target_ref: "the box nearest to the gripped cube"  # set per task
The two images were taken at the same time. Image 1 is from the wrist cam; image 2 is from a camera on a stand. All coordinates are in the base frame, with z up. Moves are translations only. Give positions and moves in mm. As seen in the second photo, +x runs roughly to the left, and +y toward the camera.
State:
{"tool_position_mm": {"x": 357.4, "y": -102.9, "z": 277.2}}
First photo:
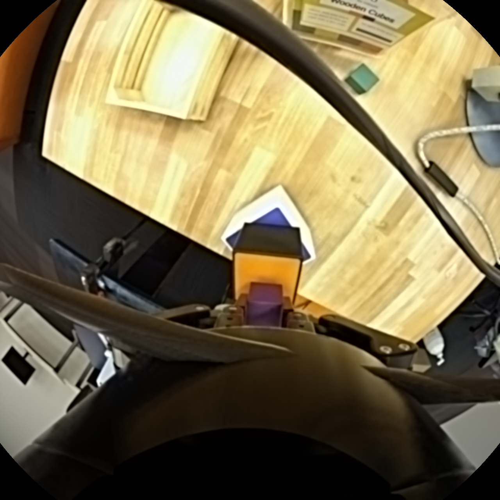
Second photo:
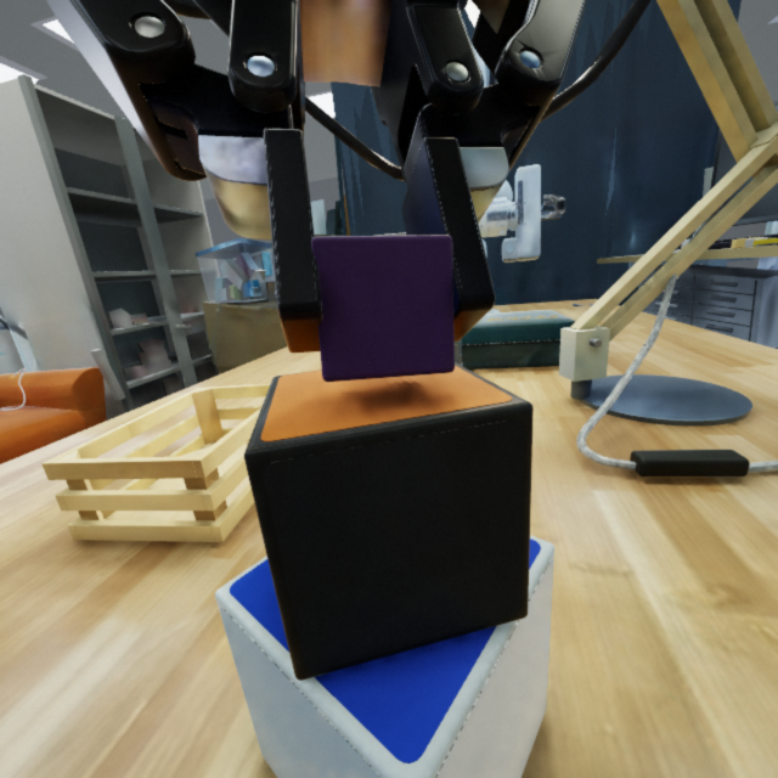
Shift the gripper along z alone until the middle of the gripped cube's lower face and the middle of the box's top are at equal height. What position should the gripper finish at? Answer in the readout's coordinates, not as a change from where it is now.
{"x": 357.4, "y": -102.9, "z": 271.3}
